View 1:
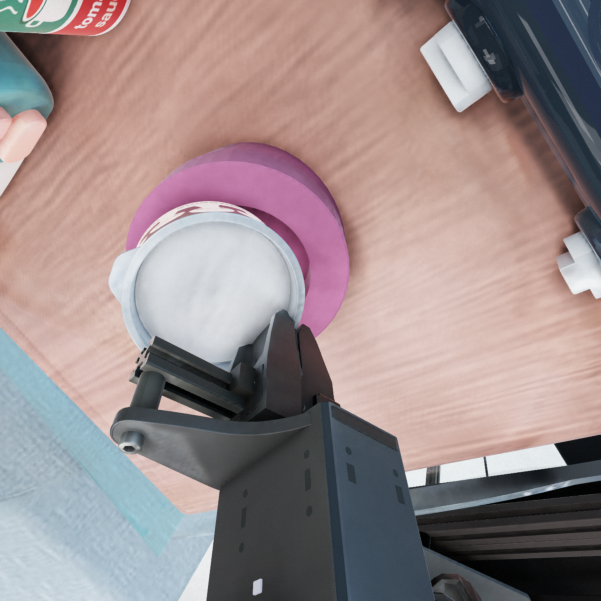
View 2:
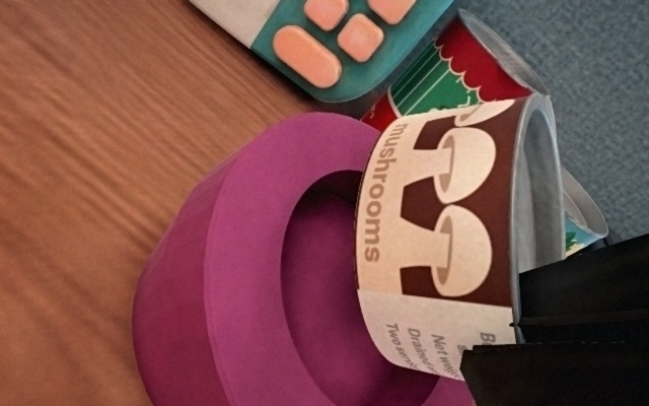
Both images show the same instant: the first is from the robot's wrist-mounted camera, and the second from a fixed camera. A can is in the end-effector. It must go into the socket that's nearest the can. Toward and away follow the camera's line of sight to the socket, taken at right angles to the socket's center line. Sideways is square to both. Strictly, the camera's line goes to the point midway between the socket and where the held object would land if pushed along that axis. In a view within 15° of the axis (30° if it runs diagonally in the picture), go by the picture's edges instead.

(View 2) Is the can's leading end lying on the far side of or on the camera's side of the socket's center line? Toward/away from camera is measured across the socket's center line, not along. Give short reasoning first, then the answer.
View 2: leading end at x=416, y=238, socket at x=379, y=285
View 1: leading end at x=211, y=276, socket at x=238, y=275
Let g be the gap along the axis, d the offset away from view 2's camera, and s the offset downward in view 2
s ≈ -9.9 mm
In view 2 it looks 12.5 mm out along the axis: 0.77 g + 0.64 d + 0.03 s = 12.5
In view 1 it looks 3.8 mm out along the axis: 0.49 g - 0.83 d - 0.28 s = 3.8
Solving: g = 11.8 mm, d = 5.8 mm
Answer: Far side
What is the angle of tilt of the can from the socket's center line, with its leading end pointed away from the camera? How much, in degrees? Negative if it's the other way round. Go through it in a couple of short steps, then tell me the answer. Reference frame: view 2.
If it were straight, the can would be seen about 56° from end-on
It's seen about 66° from end-on
Its rear end leans 66 - 56 = 10° away from the camera, so its leading end points towards the camera
Answer: -10
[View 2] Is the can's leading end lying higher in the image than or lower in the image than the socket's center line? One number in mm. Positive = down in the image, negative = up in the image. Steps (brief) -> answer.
Leading end at x=416, y=238, socket at x=379, y=285
Gap along the axis ≈ 11.9 mm
Pushed straight in, it lands at x=382, y=248
Its miss has a component of 35.4 px up in the image
Scale that way ≈ 3.58 px/mm
Offset = 35.4 / 3.58 = 9.9 mm
Answer: -9.9
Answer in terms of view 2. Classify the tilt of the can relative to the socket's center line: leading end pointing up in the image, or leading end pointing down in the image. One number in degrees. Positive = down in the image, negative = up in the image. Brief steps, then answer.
Leading end at x=416, y=238
30 mm back along its center line: x=538, y=241
If it were straight, that would be at x=525, y=207
The difference has a component of 35.8 px down in the image
At about 4.49 px/mm, that's 35.8 / 4.49 = 8.0 mm
Its rear end leans asin(8.0 / 30) = 15° that way, so its leading end points up in the image
Answer: -15
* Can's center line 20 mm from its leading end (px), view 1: x=215, y=291
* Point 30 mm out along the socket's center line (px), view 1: x=229, y=309
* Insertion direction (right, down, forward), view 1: [0.00, -0.52, 0.85]
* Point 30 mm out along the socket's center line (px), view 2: x=478, y=265
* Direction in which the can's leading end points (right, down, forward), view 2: [-0.81, 0.03, 0.59]
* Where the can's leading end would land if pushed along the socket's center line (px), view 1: x=216, y=264
